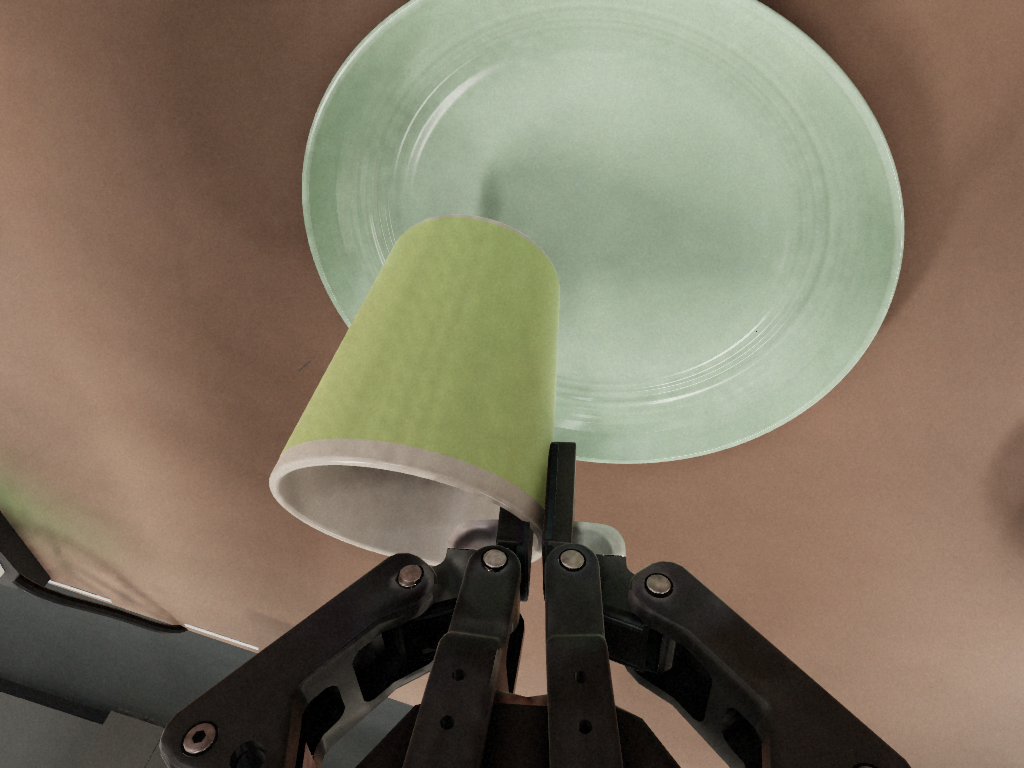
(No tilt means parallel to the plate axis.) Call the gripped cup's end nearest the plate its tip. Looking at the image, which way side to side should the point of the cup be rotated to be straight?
Right
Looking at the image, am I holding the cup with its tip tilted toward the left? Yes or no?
Yes
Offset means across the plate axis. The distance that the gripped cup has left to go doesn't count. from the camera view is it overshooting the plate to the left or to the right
to the left
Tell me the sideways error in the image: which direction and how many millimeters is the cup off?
Left, 33.0 mm
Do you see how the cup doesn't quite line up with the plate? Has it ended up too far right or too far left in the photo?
It's ended up too far left.
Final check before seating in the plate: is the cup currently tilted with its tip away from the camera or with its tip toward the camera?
It is tilted with its tip 10.4° toward the camera.
